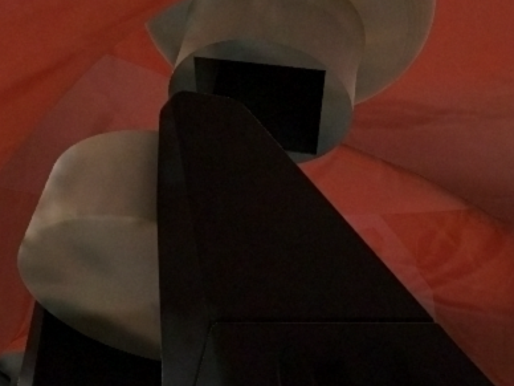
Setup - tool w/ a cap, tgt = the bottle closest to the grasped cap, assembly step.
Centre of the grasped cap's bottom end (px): (173, 217)
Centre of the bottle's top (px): (257, 108)
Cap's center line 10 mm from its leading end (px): (158, 274)
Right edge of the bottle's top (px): (349, 130)
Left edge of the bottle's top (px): (168, 86)
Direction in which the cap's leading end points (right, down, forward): [0.23, -0.72, 0.66]
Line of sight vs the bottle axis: 48°
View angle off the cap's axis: 57°
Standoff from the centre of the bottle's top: 23.4 mm
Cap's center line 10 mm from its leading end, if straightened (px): (157, 274)
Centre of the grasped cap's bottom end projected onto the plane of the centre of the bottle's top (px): (205, 104)
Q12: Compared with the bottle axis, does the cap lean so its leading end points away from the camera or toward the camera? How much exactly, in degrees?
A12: 1° away
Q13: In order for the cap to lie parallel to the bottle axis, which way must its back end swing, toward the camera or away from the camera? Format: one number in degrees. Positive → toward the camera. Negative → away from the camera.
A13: -1
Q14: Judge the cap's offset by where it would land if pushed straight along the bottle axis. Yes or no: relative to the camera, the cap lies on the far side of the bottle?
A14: Yes
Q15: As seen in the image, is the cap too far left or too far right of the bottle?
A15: Too far left
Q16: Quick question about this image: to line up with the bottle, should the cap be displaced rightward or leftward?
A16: It should be displaced rightward.
